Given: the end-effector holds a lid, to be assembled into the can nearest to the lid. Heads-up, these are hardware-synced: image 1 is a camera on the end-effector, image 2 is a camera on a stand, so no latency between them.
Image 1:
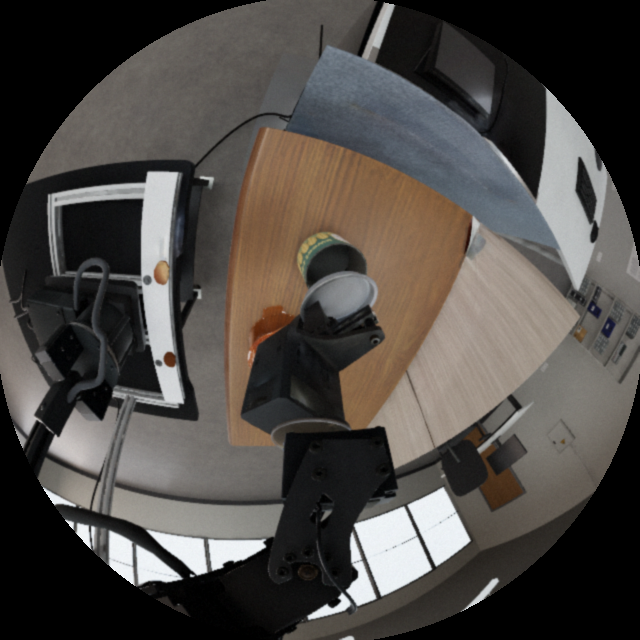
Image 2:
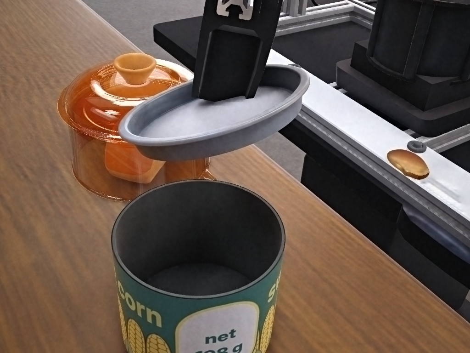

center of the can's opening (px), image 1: (337, 274)
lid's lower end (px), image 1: (337, 297)
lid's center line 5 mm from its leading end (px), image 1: (339, 302)
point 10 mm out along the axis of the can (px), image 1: (340, 278)
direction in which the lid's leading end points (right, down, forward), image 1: [-0.28, -0.78, 0.55]
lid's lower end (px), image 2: (218, 121)
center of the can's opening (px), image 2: (199, 231)
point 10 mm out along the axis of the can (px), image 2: (199, 211)
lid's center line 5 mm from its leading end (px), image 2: (214, 108)
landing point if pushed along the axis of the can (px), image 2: (215, 210)
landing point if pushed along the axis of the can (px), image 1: (324, 278)
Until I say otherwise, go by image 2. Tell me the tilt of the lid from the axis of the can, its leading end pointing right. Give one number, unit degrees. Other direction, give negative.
17
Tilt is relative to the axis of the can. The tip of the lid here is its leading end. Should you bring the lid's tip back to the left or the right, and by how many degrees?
The left, 17°
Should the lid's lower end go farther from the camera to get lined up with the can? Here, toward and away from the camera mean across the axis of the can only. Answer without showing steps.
no
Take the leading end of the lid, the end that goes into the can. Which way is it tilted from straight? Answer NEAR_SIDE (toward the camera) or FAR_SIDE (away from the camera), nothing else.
NEAR_SIDE
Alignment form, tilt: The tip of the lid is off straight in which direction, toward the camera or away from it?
The tip is off straight by 11° toward the camera.
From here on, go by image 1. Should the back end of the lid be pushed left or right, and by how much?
Left, 3°
